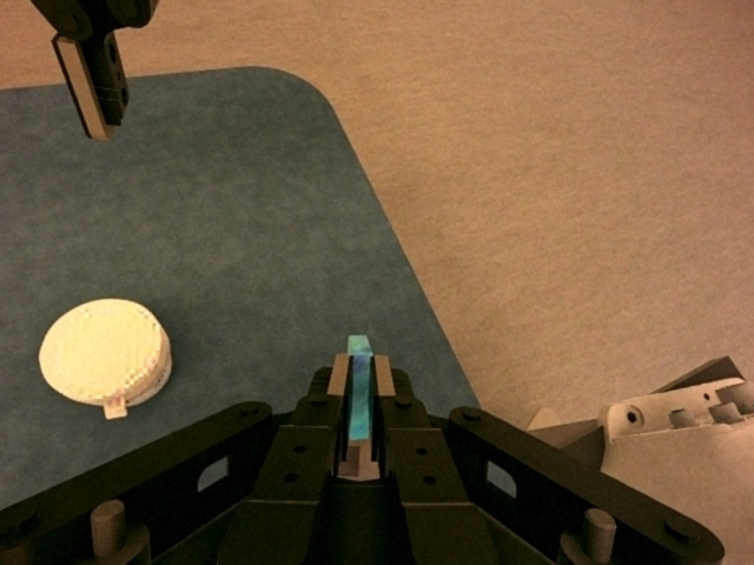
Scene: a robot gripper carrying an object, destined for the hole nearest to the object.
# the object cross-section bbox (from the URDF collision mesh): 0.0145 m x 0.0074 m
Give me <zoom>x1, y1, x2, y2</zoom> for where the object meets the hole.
<zoom>270, 330, 480, 540</zoom>
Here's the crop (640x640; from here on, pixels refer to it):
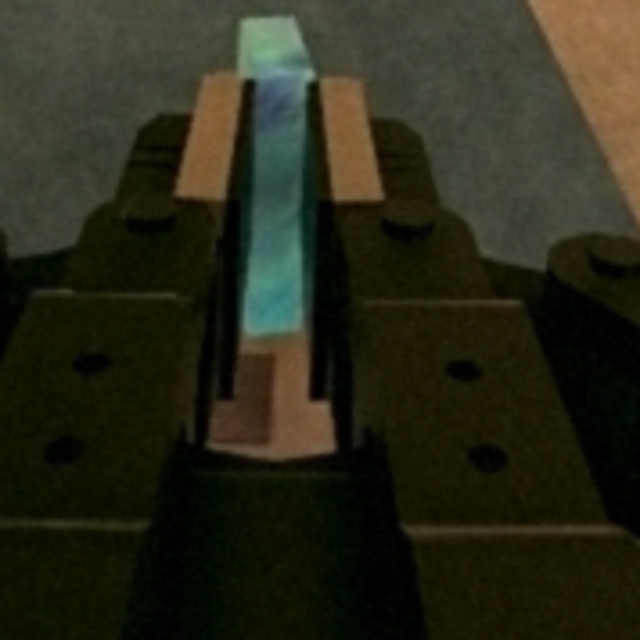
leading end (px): [264, 297]
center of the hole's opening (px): [244, 396]
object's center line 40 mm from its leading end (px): [275, 57]
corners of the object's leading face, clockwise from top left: [231, 265], [281, 259], [300, 331], [247, 338]
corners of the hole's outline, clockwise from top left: [214, 352], [276, 354], [275, 445], [208, 443]
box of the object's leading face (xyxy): [231, 259, 300, 338]
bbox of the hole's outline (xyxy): [208, 352, 276, 445]
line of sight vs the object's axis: 47 degrees
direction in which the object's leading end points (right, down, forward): [-0.05, 0.92, 0.39]
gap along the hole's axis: 14.1 mm
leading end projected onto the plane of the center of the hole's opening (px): [259, 371]

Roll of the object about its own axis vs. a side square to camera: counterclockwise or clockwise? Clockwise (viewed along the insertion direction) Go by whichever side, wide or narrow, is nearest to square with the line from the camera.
counterclockwise

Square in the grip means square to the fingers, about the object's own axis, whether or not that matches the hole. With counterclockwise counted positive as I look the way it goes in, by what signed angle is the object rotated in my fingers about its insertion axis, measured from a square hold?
11°

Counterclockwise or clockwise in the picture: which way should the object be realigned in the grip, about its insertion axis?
clockwise

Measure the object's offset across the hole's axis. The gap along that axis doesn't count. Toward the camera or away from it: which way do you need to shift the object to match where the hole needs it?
Toward

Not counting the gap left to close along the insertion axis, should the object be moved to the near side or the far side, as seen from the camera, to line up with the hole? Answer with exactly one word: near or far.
near

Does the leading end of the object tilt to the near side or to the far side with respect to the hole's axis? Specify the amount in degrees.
near side, 1 degree

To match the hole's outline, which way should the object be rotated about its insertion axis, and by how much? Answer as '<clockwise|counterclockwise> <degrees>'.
clockwise 10

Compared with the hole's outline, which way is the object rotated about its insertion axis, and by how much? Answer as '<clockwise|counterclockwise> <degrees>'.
counterclockwise 10
